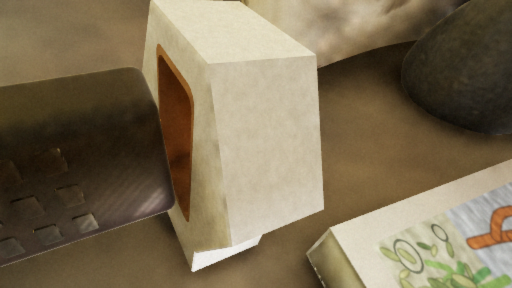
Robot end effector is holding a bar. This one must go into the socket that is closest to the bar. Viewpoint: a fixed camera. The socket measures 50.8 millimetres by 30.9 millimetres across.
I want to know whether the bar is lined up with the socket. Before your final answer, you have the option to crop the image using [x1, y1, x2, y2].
[0, 10, 270, 280]
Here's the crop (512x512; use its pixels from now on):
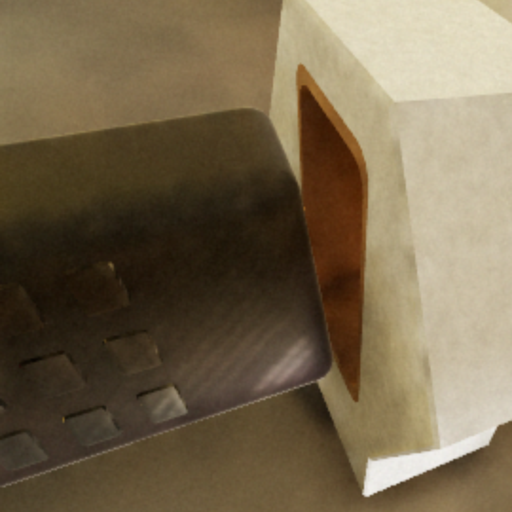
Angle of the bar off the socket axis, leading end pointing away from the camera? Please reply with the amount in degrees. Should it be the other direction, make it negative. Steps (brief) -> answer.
If it were straight, the bar would be seen about 79° from end-on
It's seen about 86° from end-on
Its back end leans 86 - 79 = 7° further from the camera, so its leading end points nearer to the camera
So: -7
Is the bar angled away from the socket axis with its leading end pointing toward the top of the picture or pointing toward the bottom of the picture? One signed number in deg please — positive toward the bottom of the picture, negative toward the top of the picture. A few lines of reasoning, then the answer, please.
Leading end at (305, 248)
30 mm back along its center line: (112, 296)
If it were straight, that would be at (106, 287)
The difference has a component of 10.0 px toward the bottom of the picture
At about 6.5 px/mm, that's 10.0 / 6.5 = 1.5 mm
Its back end leans asin(1.5 / 30) = 3° that way, so its leading end points toward the top of the picture
So: -3
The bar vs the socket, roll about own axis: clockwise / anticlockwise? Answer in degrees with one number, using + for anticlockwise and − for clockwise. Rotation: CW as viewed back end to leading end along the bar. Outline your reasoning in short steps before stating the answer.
Across its leading end, its midline runs from (282, 137) to (322, 330)
Matched to the socket, that would run from (283, 139) to (322, 328)
So it's rolled about 1° anticlockwise
So: 1
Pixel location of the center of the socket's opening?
(328, 245)
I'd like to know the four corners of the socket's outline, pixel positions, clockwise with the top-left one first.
(298, 74), (364, 170), (355, 396), (307, 290)
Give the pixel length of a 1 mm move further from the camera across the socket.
1.3
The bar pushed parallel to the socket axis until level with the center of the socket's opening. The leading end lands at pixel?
(328, 243)
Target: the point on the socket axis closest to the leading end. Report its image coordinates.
(306, 250)
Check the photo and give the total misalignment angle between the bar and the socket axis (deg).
8°
